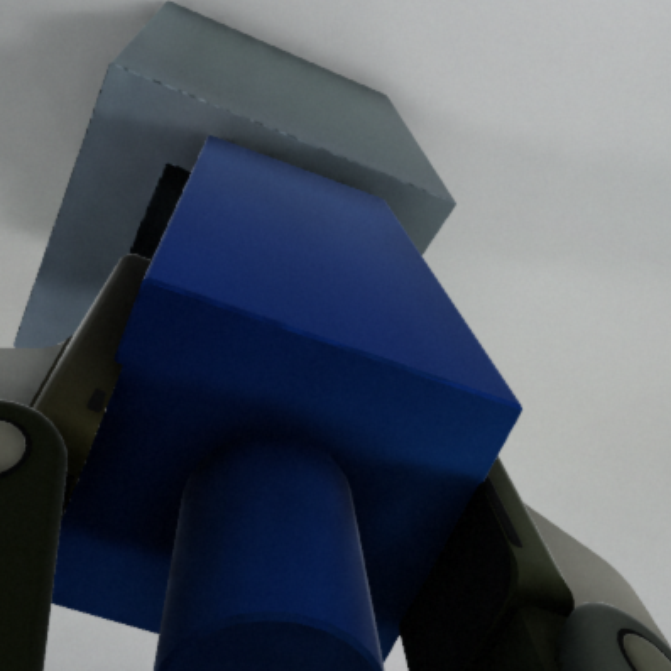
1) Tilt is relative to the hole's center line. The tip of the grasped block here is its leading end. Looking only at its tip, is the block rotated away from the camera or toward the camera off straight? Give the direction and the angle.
Away from the camera, 11°
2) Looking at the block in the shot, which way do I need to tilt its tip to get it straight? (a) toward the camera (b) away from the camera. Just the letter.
a
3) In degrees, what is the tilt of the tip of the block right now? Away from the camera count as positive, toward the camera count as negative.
+11°
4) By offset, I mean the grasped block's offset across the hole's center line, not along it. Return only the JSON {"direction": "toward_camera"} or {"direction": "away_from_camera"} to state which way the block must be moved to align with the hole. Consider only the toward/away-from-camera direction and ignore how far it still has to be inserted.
{"direction": "away_from_camera"}
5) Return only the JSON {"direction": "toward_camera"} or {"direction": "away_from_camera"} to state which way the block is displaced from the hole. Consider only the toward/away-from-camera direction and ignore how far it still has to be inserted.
{"direction": "toward_camera"}
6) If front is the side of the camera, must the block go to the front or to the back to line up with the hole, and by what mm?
To the back, 14 mm.
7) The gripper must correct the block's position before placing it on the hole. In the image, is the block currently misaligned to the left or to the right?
To the right
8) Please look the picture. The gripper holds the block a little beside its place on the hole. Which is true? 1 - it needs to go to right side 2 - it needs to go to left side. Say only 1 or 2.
2
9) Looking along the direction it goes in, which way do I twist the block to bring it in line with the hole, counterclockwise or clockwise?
Twist it 3° clockwise.
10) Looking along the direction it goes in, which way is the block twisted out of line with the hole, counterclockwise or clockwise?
It's twisted 3° counterclockwise out of line.
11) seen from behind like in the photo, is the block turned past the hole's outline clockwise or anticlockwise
anticlockwise
